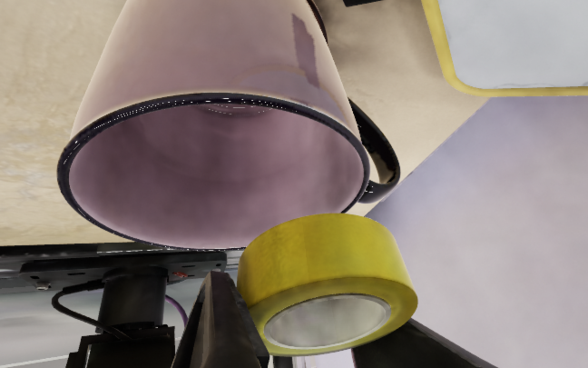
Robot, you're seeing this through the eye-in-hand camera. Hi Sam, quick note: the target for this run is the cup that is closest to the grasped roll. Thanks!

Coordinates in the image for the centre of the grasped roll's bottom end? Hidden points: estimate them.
[319, 264]

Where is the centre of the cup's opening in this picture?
[238, 199]

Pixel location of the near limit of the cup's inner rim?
[206, 101]

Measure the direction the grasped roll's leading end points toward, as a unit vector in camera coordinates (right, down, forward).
[-0.15, -0.67, 0.72]

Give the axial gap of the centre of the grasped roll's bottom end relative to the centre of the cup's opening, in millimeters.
25.4

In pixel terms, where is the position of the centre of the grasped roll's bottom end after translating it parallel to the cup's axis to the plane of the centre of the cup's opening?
[306, 191]

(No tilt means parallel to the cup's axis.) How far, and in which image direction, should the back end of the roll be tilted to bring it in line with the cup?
3° to the right

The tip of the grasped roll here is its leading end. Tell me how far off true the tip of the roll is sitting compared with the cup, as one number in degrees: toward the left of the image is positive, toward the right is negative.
-3°

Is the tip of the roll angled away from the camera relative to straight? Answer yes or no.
yes

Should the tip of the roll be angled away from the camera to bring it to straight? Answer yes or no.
no
